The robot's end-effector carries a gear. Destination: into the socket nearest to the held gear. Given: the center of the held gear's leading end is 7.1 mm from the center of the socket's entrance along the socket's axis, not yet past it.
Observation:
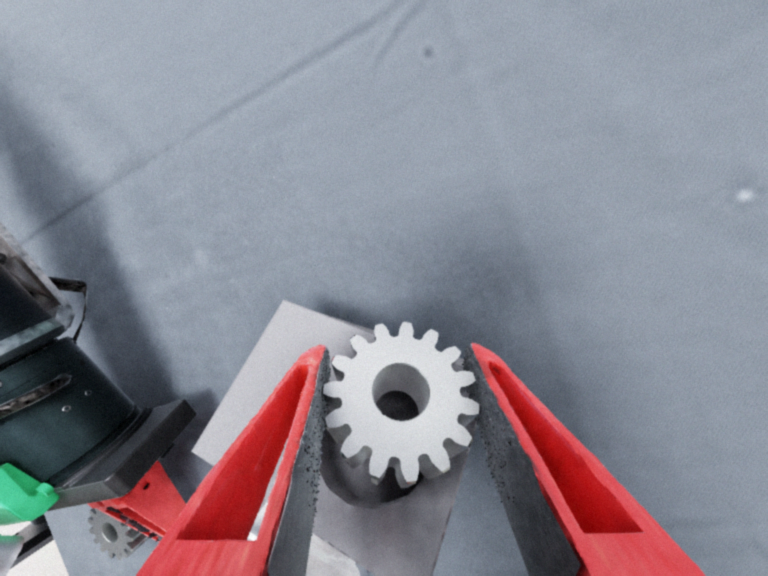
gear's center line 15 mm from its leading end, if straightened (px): (388, 407)
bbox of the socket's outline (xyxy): [313, 373, 432, 509]
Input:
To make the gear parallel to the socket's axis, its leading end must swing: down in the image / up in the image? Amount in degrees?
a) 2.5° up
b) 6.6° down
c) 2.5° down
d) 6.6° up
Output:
d
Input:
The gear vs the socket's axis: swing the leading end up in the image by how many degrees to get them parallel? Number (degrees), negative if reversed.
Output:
6.6
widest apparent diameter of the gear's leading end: 134 px
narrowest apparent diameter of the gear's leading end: 125 px
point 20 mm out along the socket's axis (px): (356, 431)
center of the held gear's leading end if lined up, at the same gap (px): (366, 433)
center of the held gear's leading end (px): (396, 413)
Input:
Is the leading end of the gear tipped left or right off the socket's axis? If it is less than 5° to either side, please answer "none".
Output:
left
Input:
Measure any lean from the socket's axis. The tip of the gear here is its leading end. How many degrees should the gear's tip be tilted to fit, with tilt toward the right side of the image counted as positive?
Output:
11.7°
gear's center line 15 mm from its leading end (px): (398, 401)
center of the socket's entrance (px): (371, 434)
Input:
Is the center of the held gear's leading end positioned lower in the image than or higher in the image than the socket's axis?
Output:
higher
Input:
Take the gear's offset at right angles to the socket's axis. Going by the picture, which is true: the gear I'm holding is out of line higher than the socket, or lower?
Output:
higher
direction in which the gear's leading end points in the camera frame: [-0.02, 0.57, 0.82]
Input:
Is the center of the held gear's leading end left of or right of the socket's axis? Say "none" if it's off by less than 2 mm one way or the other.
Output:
right
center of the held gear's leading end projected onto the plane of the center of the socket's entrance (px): (399, 415)
